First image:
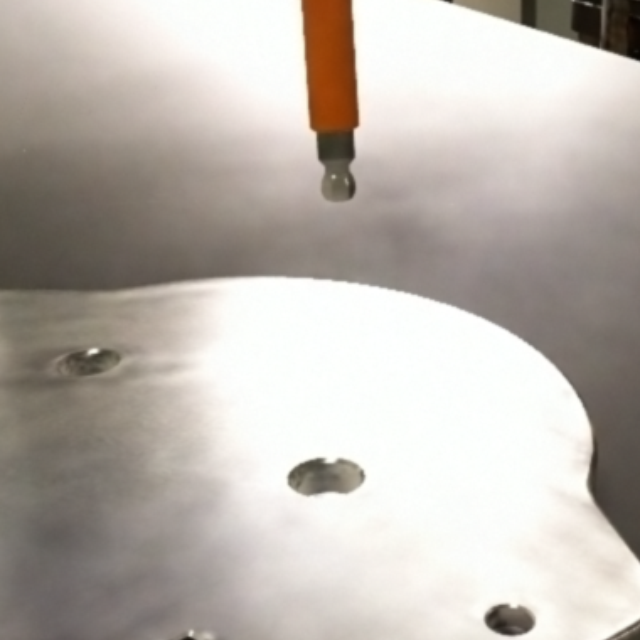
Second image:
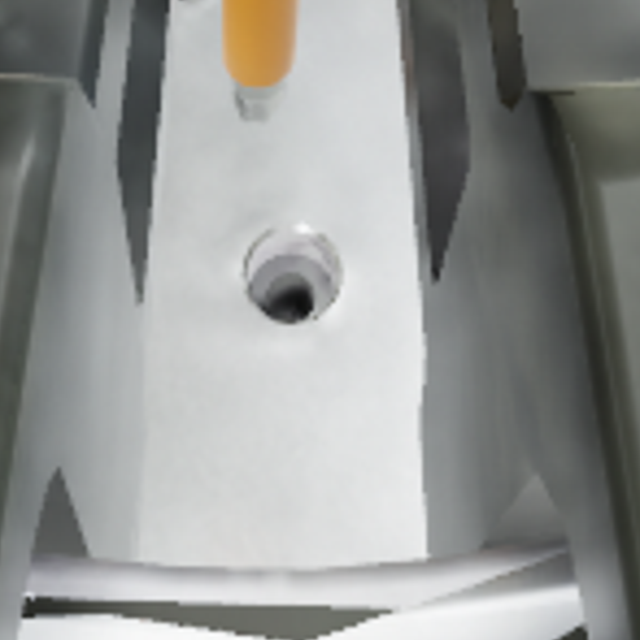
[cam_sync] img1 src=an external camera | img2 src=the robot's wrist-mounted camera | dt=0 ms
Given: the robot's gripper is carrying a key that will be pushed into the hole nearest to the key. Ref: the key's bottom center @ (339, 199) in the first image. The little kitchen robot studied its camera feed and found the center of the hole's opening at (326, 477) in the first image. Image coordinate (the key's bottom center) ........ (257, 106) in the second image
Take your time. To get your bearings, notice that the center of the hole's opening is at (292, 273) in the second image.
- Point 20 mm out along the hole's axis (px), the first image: (320, 368)
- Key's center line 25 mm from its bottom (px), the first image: (329, 37)
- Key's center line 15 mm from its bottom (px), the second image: (259, 36)
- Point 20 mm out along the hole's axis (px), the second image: (298, 191)
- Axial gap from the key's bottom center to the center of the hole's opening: 46.3 mm
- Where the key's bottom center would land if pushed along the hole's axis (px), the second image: (249, 311)
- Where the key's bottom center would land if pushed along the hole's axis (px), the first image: (350, 458)

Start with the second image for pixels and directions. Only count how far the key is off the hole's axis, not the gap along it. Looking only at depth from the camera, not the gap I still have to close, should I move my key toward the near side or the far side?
Toward the far side.

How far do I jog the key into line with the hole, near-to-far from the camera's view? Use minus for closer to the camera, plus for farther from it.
+5.1 mm

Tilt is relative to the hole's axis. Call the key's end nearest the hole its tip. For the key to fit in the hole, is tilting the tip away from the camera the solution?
No

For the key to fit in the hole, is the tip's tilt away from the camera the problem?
Yes
